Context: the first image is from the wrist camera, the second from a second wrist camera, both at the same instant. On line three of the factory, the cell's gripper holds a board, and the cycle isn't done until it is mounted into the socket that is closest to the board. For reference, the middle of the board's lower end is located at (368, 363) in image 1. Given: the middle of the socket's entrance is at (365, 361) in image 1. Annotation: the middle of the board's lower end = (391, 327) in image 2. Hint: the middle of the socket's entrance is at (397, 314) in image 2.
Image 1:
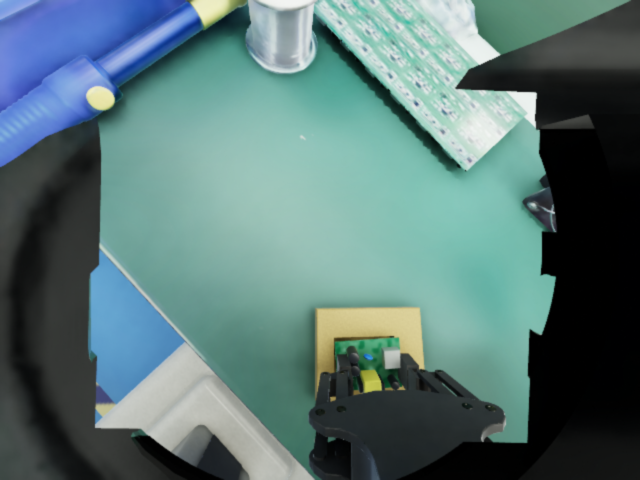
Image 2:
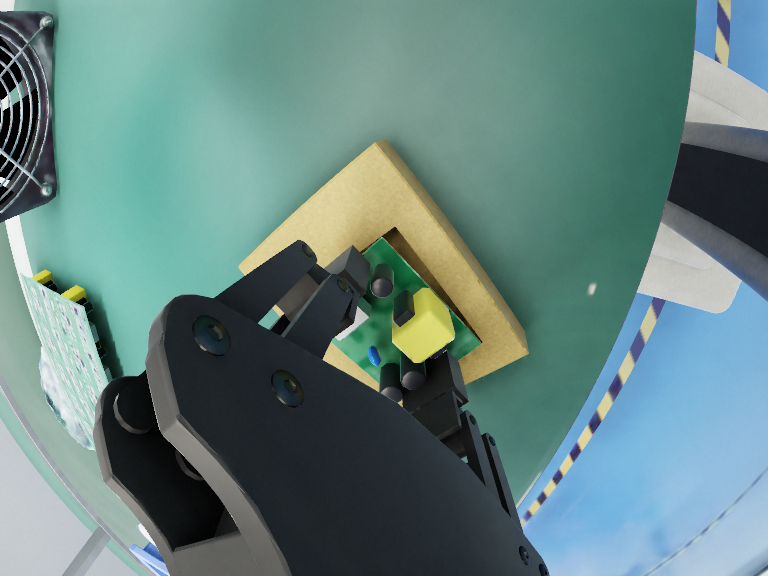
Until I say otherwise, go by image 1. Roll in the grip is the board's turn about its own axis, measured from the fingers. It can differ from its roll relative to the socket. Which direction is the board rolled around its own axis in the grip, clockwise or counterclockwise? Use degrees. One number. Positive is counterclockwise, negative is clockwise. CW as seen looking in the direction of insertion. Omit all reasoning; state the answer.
3
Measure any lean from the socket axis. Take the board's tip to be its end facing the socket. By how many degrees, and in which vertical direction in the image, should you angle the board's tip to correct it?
10° down
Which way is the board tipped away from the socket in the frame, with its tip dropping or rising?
rising
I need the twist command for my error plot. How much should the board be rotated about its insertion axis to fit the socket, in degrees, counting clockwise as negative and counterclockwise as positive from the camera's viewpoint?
-4°
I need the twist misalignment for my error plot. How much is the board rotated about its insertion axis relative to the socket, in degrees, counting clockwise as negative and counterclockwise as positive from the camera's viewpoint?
4°
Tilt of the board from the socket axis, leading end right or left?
right
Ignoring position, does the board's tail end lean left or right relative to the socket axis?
left
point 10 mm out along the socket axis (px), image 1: (369, 365)
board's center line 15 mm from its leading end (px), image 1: (372, 373)
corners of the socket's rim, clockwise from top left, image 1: (333, 337), (394, 335), (397, 386), (334, 389)
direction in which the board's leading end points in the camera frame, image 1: [-0.02, 0.02, 1.00]
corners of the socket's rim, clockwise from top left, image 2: (313, 286), (395, 226), (483, 342), (398, 384)
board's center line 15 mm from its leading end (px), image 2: (391, 354)
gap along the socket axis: 7.5 mm
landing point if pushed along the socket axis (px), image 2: (396, 315)
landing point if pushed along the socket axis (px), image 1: (365, 361)
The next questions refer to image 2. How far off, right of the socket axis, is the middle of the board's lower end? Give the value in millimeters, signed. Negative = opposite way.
-0.1
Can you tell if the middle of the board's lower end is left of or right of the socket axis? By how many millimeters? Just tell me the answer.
left, 0.1 mm
